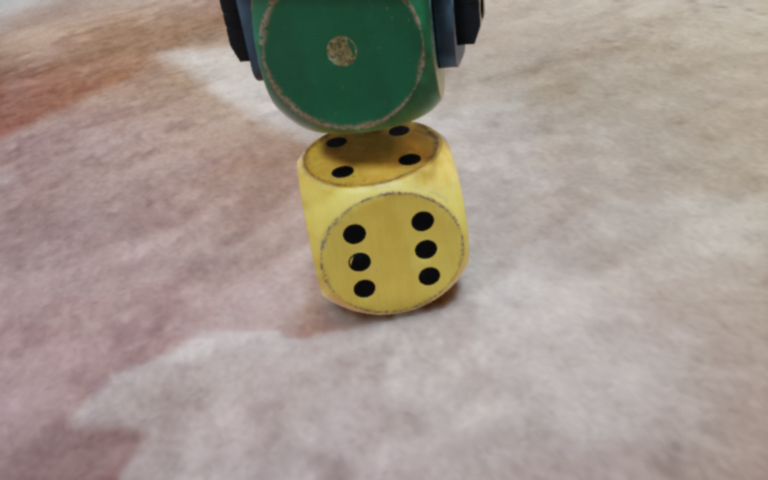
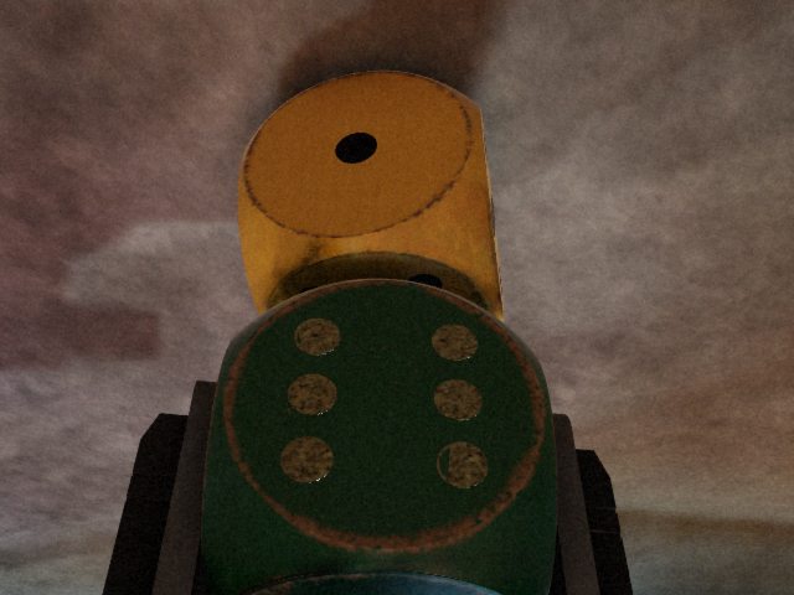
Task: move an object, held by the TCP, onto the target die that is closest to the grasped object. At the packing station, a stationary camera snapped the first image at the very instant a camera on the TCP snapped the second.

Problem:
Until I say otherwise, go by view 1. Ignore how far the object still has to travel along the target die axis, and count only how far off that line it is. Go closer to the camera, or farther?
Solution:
Closer.

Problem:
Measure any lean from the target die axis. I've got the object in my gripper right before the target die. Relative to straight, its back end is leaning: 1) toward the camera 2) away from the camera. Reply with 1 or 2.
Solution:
2

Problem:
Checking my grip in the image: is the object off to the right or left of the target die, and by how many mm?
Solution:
Right, 0.7 mm

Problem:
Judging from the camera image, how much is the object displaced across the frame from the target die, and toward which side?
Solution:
0.7 mm toward the right
